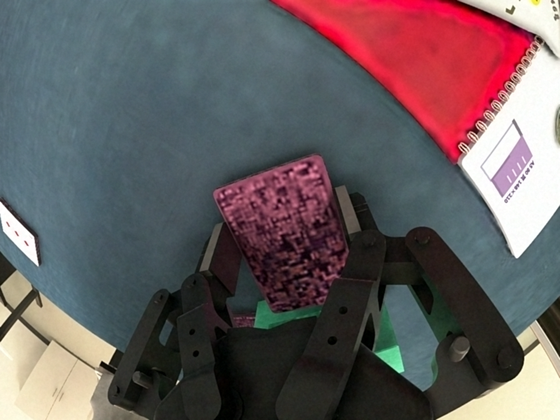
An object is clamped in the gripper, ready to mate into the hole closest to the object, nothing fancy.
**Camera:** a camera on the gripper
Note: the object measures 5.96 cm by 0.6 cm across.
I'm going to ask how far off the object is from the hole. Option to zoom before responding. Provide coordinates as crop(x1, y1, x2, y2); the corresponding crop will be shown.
crop(130, 80, 410, 360)
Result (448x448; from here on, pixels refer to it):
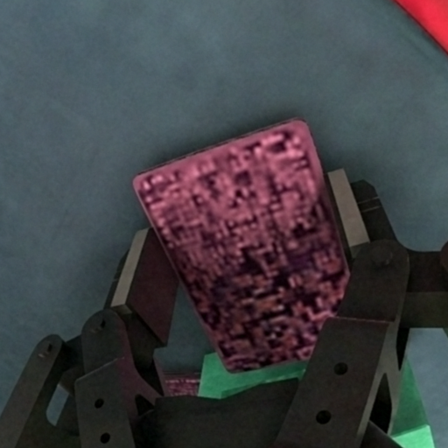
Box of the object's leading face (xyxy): [229, 335, 368, 374]
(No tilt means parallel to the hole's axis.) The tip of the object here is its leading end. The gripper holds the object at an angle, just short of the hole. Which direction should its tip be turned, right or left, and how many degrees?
Right, 7 degrees
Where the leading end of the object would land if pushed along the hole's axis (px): (307, 374)
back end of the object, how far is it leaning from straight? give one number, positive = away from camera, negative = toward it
+3°
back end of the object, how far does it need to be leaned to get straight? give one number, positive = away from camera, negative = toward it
-3°
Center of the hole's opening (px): (285, 382)
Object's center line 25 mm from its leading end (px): (279, 310)
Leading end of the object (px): (297, 356)
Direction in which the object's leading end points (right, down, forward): [0.35, 0.88, 0.32]
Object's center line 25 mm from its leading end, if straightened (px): (273, 316)
